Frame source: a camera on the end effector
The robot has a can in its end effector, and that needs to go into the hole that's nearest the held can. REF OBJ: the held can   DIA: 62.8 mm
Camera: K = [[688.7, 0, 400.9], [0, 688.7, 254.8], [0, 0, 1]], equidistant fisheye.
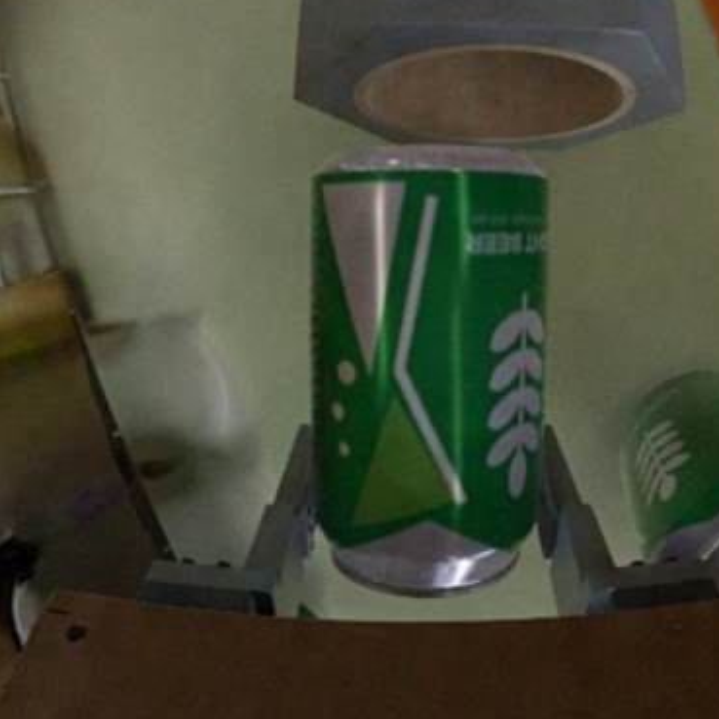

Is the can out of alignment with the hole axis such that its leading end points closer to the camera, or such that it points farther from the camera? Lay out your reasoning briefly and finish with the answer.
If it were straight, the can would be seen about 75° from end-on
It's seen about 85° from end-on
Its rear end leans 85 - 75 = 10° farther from the camera, so its leading end points closer to the camera
Answer: closer
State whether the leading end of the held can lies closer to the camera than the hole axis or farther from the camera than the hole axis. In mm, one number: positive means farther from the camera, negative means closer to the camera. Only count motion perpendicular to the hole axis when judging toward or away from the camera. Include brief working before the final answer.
Leading end at (429, 154), hole at (494, 102)
Gap along the axis ≈ 11.1 mm
Pushed straight in, it lands at (430, 114)
Its miss has a component of 12.4 px farther from the camera
Scale that way ≈ 1.26 px/mm
Offset = 12.4 / 1.26 = 9.8 mm
Answer: 9.8
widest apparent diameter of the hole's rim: 259 px
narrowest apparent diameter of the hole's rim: 88 px
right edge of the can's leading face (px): (529, 155)
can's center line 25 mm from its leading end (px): (429, 250)
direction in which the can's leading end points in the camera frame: [0.01, -1.00, -0.05]
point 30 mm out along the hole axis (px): (495, 220)
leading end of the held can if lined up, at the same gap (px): (495, 144)
